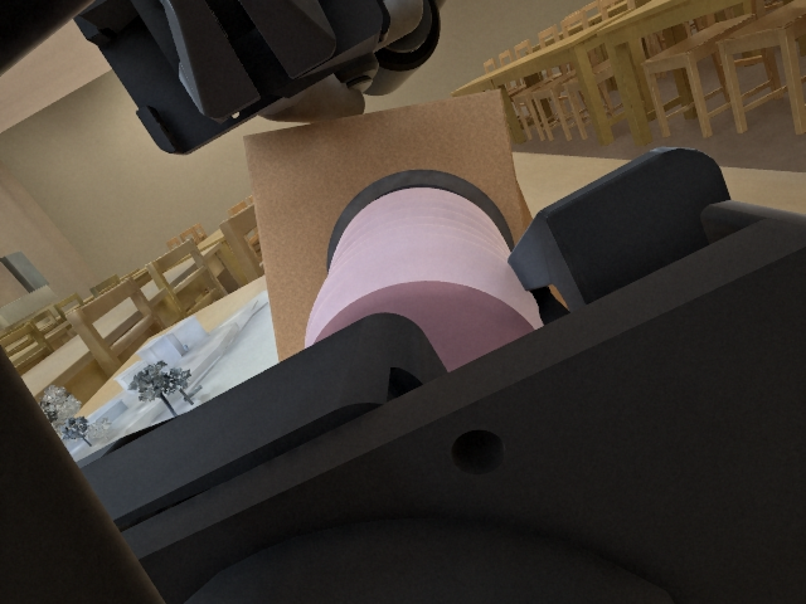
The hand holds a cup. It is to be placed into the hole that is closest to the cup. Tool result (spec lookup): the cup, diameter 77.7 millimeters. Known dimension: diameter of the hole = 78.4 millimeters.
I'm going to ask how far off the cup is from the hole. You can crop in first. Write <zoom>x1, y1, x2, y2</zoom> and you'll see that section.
<zoom>250, 130, 610, 490</zoom>
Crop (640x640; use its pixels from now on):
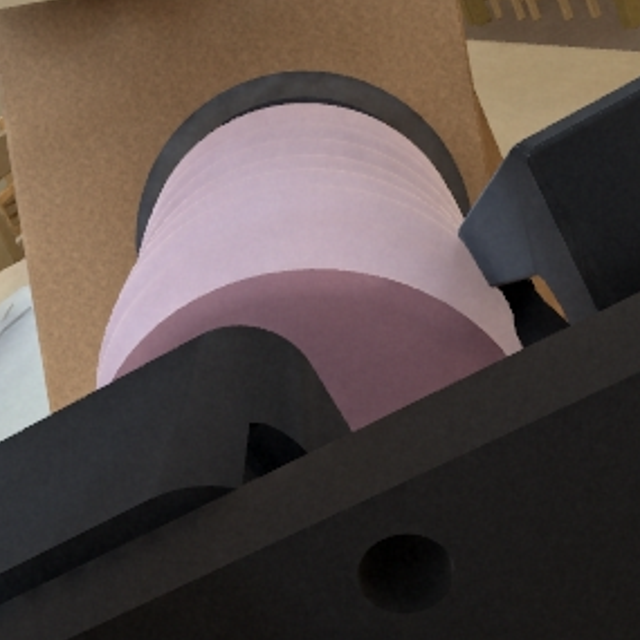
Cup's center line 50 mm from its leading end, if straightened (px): [303, 241]
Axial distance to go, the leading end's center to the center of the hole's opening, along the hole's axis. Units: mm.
Can't tell exactly when looking along the axis: about 17 to 41 mm. A look from the side would settle it.
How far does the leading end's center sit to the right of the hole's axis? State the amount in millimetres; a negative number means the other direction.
0
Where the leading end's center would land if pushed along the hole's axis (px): [304, 268]
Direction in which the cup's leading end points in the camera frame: [0.04, -0.36, 0.93]
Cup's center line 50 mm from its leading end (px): [302, 341]
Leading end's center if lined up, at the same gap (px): [303, 228]
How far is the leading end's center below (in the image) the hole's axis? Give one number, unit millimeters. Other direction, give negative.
8
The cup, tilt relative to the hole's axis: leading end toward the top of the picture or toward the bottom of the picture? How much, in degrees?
Up, 22°
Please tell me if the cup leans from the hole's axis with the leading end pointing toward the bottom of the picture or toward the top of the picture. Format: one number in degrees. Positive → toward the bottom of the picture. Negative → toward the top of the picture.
-22
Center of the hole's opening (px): [303, 237]
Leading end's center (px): [303, 262]
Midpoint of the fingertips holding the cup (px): [302, 359]
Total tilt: 22°
